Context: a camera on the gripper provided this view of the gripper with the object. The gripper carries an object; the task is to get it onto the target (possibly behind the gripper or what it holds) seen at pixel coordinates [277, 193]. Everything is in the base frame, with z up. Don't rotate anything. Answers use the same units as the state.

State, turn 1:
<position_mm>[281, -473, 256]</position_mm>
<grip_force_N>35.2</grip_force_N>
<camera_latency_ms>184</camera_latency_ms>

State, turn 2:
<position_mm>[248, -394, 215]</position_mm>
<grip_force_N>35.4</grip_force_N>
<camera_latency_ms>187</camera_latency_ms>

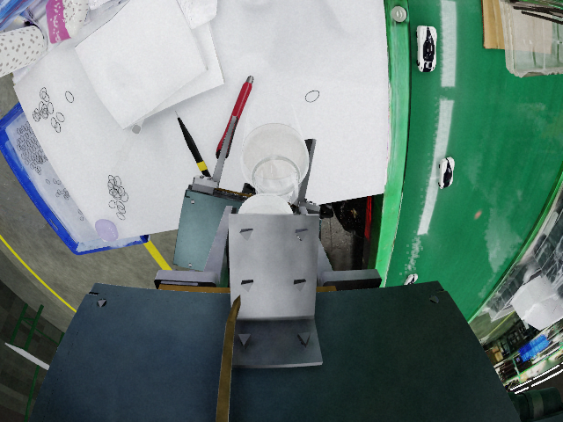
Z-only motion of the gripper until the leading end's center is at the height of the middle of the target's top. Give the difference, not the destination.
[0, 0, -26]
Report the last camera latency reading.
187 ms
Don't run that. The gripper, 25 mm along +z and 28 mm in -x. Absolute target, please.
[220, -394, 240]
